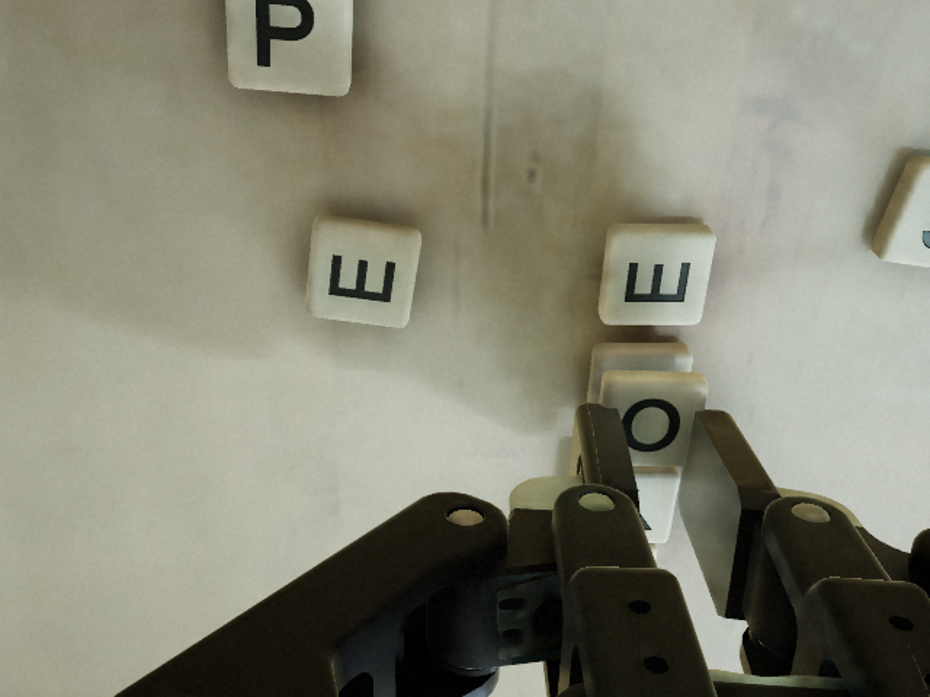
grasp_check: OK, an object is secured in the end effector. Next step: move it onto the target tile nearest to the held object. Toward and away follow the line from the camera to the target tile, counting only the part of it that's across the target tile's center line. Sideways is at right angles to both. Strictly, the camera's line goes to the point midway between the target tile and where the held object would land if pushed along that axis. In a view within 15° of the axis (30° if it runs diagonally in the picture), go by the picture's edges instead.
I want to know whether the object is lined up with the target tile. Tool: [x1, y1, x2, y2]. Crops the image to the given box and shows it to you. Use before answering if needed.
[540, 260, 760, 480]
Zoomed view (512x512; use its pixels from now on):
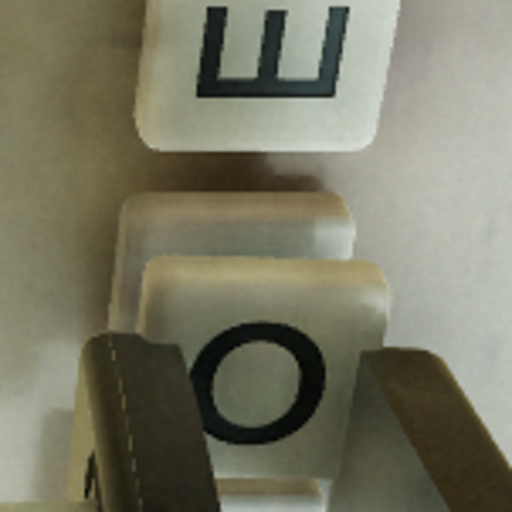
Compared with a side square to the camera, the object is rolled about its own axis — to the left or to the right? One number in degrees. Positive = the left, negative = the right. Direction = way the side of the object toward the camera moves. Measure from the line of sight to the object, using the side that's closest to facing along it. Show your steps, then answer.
Across its leading end, its midline runs from (132, 353) to (366, 359)
Square to the camera, that would run from (137, 391) to (364, 322)
So it's rolled about 22° to the right
Answer: -22
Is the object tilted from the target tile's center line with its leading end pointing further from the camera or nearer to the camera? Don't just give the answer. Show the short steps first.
If it were straight, the object would be seen about 38° from end-on
It's seen about 34° from end-on
Its back end leans 38 - 34 = 4° nearer to the camera, so its leading end points further from the camera
Answer: Further
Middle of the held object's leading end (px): (249, 356)
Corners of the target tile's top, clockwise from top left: (130, 217), (362, 217), (328, 405), (108, 407)
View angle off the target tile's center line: 36 degrees
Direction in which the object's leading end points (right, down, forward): [0.00, -0.47, 0.88]
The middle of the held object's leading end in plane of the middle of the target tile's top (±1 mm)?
No
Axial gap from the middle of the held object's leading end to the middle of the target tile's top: 6.2 mm
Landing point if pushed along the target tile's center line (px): (233, 314)
